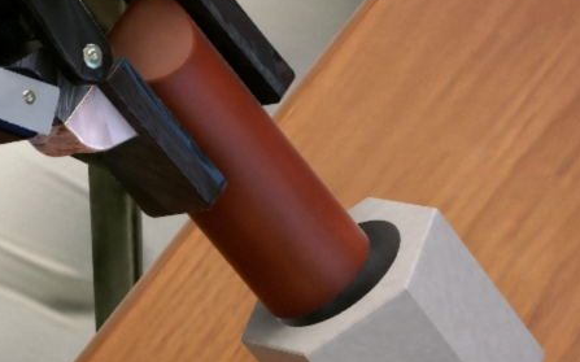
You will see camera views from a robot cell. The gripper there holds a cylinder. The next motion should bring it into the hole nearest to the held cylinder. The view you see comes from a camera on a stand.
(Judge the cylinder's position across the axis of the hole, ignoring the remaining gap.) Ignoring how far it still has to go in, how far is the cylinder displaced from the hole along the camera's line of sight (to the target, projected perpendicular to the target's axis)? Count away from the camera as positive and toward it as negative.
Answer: +3 mm

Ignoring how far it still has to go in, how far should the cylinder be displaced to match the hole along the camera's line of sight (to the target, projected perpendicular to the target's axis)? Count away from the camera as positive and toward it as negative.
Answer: -3 mm

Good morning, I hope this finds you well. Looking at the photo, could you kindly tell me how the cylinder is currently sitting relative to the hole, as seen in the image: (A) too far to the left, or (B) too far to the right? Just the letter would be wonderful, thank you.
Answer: A

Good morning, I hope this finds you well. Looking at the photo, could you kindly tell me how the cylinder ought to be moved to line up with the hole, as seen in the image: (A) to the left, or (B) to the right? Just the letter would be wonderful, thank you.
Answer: B

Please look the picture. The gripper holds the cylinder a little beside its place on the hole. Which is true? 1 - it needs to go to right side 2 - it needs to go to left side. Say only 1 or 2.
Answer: 1
